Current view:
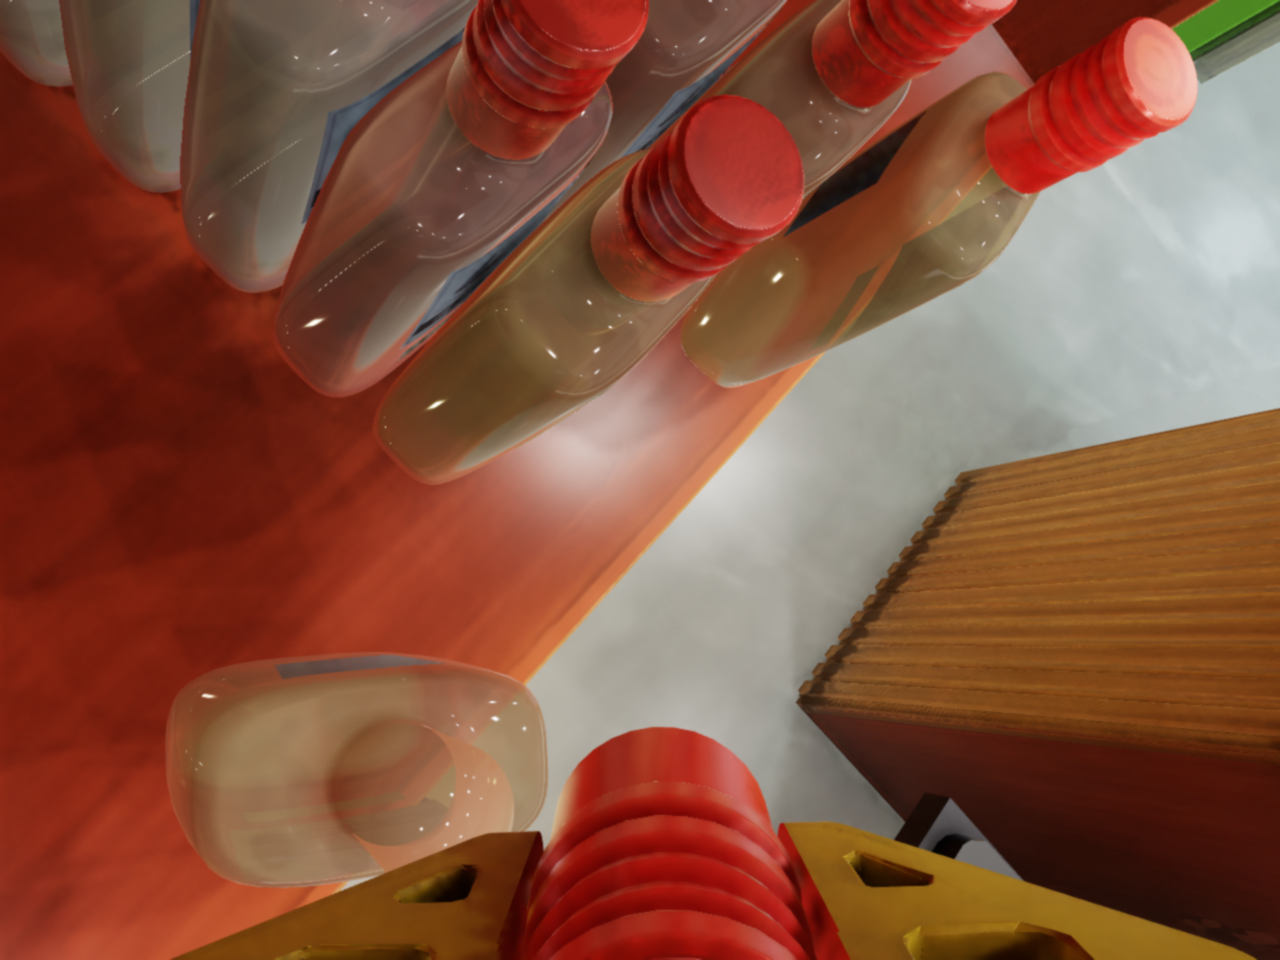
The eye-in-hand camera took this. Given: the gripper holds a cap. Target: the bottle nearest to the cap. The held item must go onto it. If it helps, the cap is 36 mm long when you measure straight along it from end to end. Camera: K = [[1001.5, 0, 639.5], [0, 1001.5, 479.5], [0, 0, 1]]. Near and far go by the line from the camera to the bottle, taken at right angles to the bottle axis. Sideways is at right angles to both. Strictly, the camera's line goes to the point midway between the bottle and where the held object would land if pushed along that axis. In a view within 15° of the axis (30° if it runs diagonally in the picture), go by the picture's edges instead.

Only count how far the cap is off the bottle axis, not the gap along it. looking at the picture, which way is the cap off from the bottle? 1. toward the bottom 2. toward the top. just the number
2

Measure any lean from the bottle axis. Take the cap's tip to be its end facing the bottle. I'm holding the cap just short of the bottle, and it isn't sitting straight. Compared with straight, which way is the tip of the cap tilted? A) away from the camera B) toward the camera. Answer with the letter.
A

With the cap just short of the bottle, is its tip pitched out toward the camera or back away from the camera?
Back away from the camera

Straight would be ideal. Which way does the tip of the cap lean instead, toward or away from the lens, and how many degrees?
Away from the lens, 14°

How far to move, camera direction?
8.6 mm toward the camera.

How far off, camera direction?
8.6 mm too far from the camera.

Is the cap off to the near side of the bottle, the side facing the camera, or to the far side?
far

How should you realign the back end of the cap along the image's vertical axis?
Tilt it up
